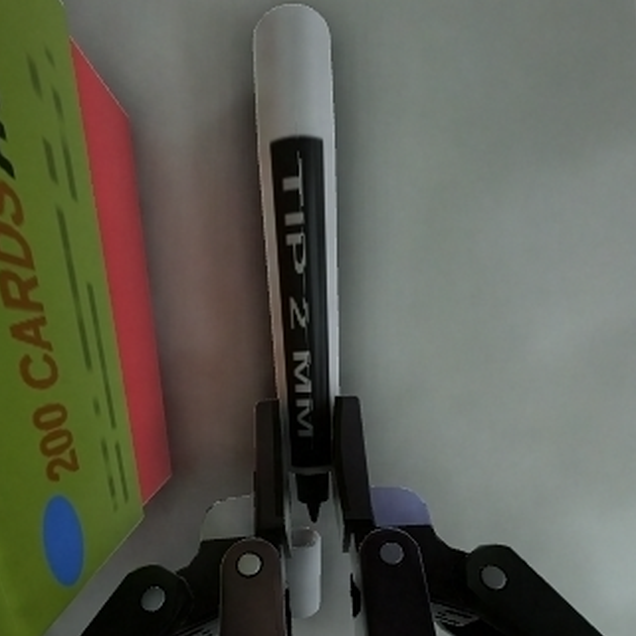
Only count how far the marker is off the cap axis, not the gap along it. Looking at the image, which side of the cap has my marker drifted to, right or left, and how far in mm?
Right, 6 mm

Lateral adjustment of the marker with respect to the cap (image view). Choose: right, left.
Left

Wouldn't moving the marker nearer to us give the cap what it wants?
No

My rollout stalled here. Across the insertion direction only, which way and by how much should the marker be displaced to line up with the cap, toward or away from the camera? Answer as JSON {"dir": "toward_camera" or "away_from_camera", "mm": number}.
{"dir": "away_from_camera", "mm": 2}

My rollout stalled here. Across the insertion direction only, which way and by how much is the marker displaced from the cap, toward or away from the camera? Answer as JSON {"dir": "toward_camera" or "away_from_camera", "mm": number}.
{"dir": "toward_camera", "mm": 2}
